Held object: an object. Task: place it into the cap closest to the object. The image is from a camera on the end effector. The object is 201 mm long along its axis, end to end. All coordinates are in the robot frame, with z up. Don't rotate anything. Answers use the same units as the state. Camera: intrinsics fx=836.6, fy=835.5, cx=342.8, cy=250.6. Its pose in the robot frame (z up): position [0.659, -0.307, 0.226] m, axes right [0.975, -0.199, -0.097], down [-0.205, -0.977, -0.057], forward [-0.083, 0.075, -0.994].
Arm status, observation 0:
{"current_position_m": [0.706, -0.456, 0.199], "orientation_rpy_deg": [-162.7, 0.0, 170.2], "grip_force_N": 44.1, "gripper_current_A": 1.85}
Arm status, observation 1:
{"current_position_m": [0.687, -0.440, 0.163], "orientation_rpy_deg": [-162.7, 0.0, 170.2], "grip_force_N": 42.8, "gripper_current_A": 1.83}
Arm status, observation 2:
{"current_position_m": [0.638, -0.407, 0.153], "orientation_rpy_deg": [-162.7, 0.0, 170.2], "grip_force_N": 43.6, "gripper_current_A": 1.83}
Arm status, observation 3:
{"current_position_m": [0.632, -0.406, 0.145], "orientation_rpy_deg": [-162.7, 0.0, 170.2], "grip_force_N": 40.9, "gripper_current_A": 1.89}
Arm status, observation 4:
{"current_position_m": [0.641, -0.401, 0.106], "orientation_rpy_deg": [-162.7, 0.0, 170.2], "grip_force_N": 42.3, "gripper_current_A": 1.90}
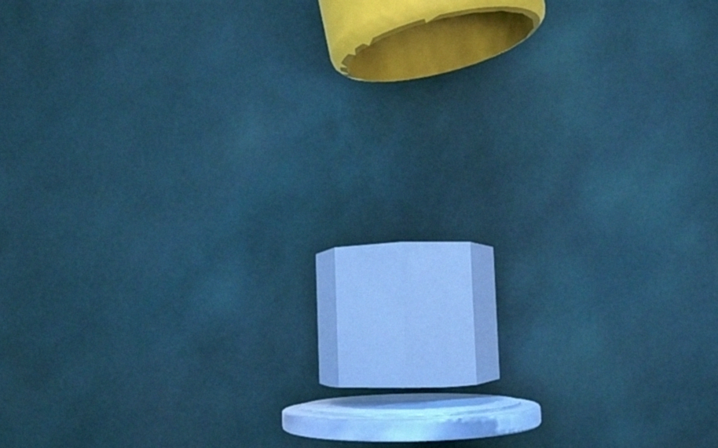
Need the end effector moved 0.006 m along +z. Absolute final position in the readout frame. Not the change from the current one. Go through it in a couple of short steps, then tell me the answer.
Now at [0.641, -0.401, 0.106]
Move by [0.000, 0.000, 0.006]
x: 0.641 + 0.000 = 0.641
y: -0.401 + 0.000 = -0.401
z: 0.106 + 0.006 = 0.112
Answer: [0.641, -0.401, 0.112]
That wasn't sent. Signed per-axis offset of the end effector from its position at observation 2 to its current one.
[0.003, 0.006, -0.047]
